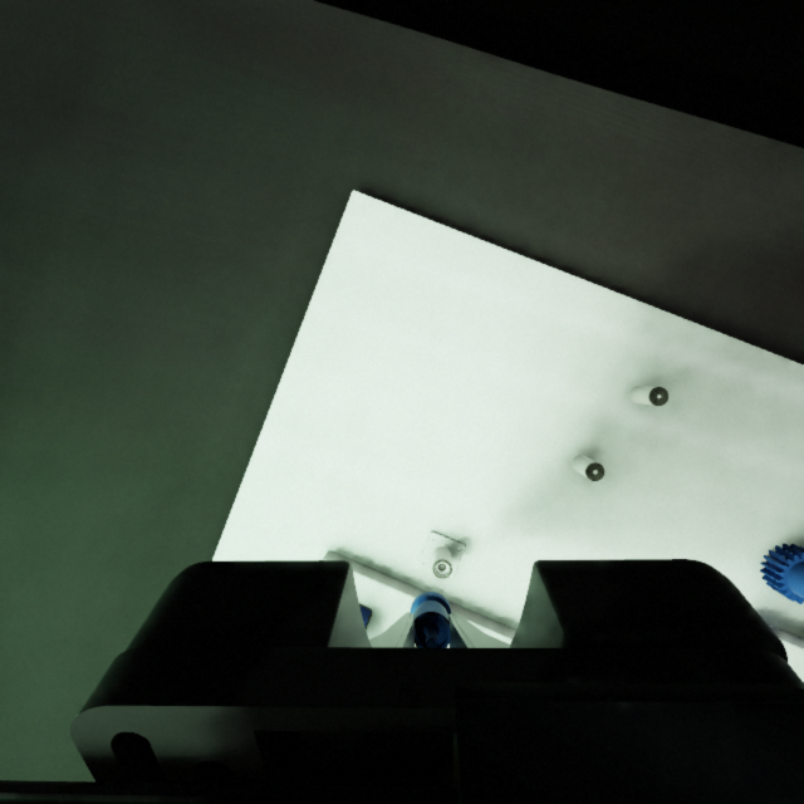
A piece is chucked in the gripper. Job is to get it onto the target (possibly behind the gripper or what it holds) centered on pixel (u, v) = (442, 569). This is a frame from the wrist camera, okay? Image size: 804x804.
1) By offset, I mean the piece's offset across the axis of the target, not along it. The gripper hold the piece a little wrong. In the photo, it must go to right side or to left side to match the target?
Right side
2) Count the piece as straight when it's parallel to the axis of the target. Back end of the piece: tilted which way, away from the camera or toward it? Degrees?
Toward the camera, 4°
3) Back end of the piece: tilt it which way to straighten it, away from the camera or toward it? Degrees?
Away from the camera, 4°
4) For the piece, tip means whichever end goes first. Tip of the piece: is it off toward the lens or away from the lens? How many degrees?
Away from the lens, 4°
